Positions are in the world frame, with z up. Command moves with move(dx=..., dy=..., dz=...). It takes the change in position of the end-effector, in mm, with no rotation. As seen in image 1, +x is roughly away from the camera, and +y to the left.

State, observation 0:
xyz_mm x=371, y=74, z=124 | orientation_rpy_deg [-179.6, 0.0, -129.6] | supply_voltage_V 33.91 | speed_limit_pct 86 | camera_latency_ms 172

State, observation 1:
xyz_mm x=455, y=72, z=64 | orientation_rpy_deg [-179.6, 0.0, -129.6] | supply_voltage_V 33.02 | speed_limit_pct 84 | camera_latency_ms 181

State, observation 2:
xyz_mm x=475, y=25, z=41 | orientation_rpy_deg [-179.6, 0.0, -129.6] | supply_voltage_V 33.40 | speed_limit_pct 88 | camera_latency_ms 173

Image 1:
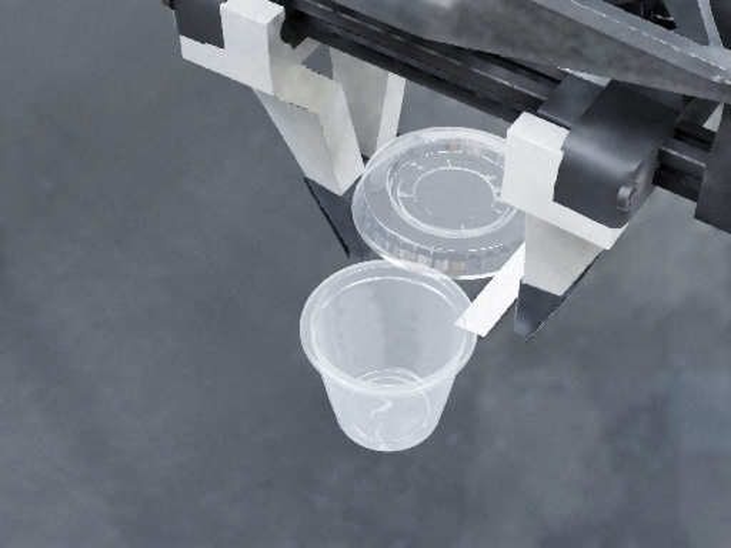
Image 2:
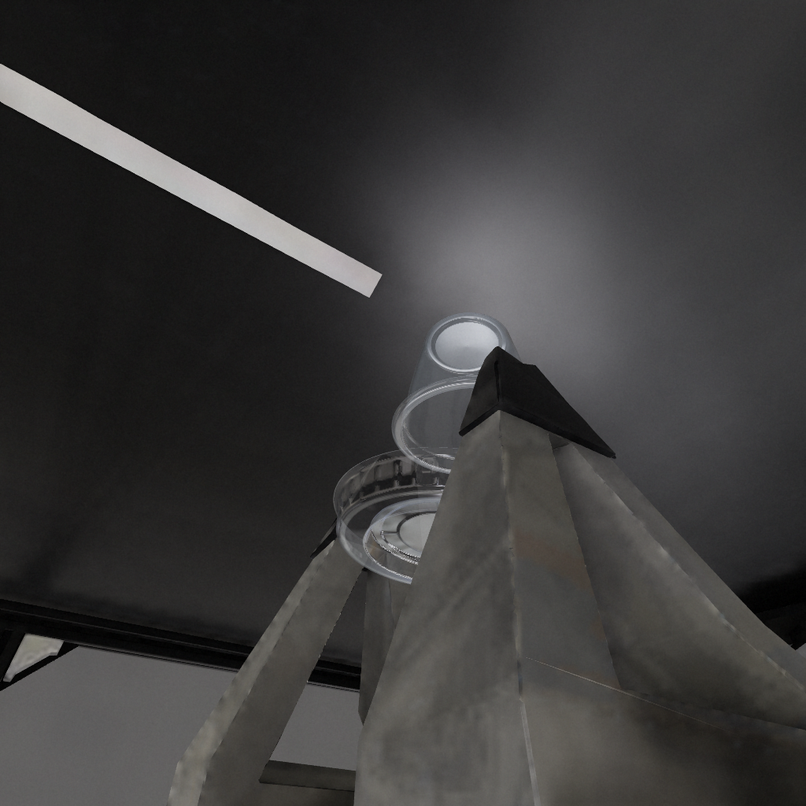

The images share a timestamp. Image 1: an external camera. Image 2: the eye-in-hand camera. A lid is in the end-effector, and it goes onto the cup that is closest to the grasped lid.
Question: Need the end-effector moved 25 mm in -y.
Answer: move(dx=0, dy=-25, dz=0)
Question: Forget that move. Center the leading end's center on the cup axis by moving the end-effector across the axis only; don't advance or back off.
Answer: move(dx=-6, dy=16, dz=0)
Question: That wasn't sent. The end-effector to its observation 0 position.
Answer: move(dx=-104, dy=49, dz=83)
